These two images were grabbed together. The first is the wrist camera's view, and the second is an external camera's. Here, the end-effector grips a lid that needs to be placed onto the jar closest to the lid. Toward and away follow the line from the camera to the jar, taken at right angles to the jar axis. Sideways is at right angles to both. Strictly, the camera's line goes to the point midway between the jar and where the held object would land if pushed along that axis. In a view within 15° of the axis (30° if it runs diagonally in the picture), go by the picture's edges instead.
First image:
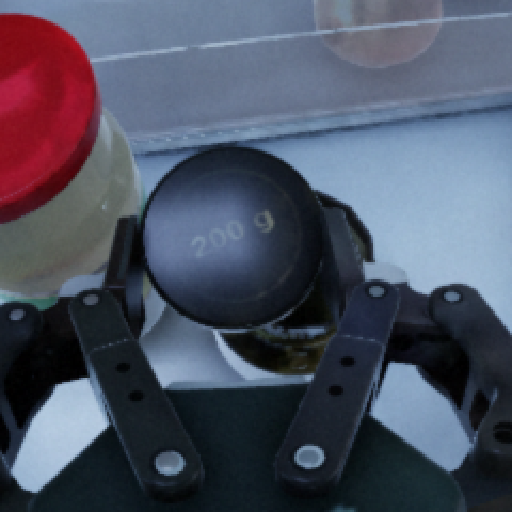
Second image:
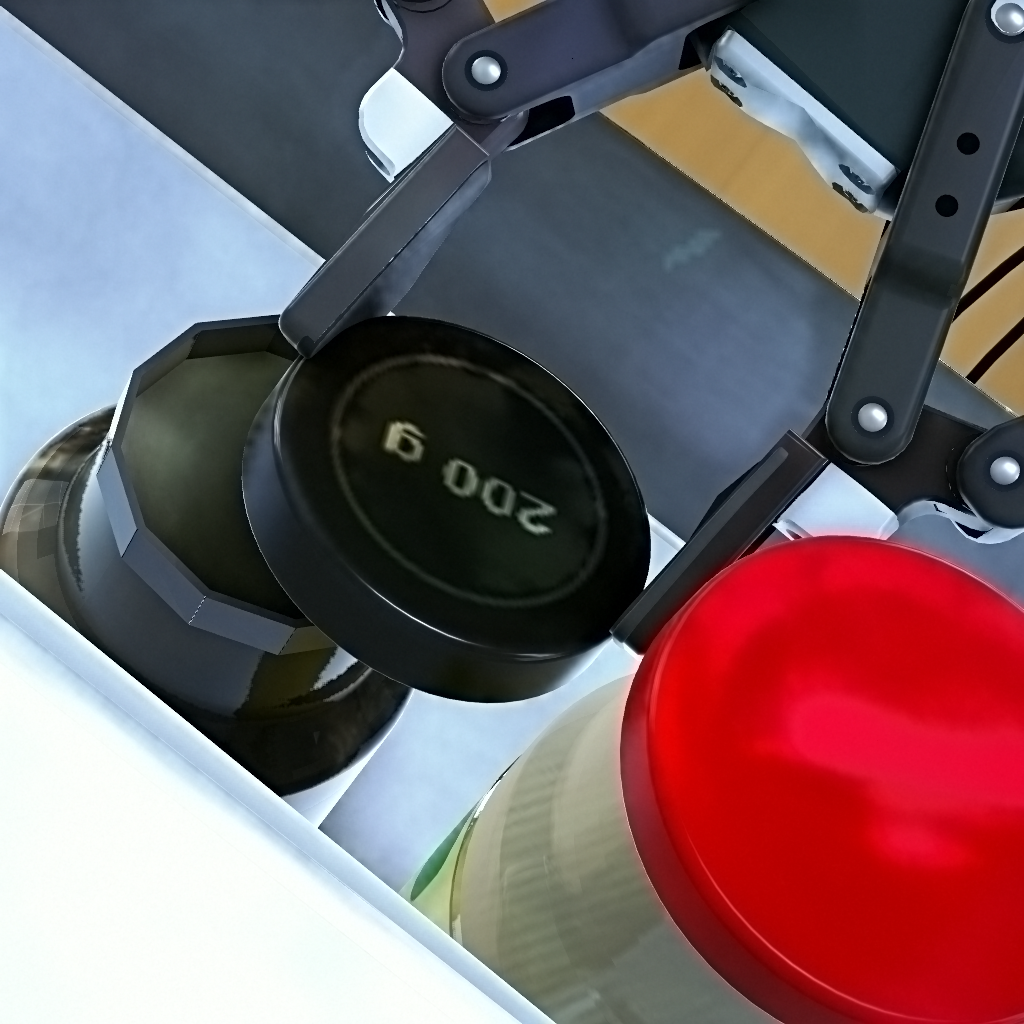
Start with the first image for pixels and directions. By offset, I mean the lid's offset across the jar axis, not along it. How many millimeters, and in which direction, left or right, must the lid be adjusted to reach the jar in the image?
23 mm, right
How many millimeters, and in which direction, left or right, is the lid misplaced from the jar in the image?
23 mm, left
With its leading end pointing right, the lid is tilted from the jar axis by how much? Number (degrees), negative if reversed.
-1
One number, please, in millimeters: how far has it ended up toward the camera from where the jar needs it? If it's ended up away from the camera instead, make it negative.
+2 mm
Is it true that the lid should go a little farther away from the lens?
Yes
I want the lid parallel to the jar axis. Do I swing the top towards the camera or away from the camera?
Away
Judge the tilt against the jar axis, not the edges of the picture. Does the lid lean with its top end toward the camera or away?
toward
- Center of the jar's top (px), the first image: [300, 256]
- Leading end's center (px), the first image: [233, 241]
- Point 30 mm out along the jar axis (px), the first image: [307, 223]
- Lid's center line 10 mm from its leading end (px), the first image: [232, 235]
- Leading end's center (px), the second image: [433, 526]
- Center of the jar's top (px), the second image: [288, 467]
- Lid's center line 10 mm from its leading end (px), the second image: [464, 486]
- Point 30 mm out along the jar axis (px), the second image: [352, 360]
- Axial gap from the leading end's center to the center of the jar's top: 15 mm
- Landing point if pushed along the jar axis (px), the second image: [398, 576]
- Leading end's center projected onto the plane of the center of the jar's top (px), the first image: [234, 257]
